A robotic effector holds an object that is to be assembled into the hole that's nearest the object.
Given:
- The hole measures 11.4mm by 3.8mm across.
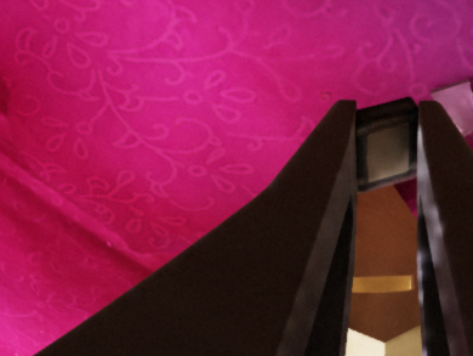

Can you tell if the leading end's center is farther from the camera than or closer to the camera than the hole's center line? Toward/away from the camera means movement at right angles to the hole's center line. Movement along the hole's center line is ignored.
Closer
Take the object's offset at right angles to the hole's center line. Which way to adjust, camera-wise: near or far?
Far.
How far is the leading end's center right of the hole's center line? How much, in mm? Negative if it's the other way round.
0
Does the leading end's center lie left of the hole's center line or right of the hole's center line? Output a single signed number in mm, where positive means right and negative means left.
0
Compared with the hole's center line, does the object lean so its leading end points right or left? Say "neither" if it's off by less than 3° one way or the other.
neither
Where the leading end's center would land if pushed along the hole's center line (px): [382, 291]
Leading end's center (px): [384, 181]
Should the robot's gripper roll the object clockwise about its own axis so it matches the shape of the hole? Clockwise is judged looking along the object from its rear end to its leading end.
Yes
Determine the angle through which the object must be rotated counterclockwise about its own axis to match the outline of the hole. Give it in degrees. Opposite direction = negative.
-18
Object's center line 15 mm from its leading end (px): [384, 113]
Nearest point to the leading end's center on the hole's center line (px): [381, 174]
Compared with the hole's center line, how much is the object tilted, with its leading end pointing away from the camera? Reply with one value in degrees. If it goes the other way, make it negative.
+4
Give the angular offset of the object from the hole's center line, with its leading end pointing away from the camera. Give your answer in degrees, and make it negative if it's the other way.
+4
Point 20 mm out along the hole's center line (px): [381, 210]
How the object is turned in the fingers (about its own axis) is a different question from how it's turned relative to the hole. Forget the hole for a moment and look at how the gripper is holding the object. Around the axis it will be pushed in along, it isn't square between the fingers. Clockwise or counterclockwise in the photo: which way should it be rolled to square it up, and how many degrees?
clockwise, 23 degrees
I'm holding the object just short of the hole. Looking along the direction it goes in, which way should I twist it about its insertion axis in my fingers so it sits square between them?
Clockwise
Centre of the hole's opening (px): [380, 284]
